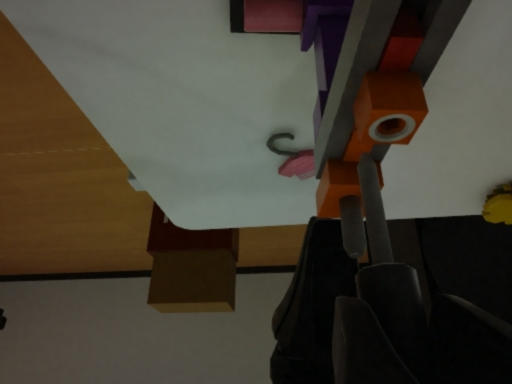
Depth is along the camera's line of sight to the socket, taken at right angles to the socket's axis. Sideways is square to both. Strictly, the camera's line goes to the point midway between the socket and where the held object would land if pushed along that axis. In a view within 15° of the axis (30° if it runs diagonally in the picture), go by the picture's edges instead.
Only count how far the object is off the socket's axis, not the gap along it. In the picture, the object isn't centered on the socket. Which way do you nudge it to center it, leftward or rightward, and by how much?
Rightward, 10.0 mm

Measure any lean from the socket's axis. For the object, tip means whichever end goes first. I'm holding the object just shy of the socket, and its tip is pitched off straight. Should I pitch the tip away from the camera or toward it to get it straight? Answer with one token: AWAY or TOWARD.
AWAY

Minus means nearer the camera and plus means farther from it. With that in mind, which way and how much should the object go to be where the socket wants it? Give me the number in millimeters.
-1.6 mm

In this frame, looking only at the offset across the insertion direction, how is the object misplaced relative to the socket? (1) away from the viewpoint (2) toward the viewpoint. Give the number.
1
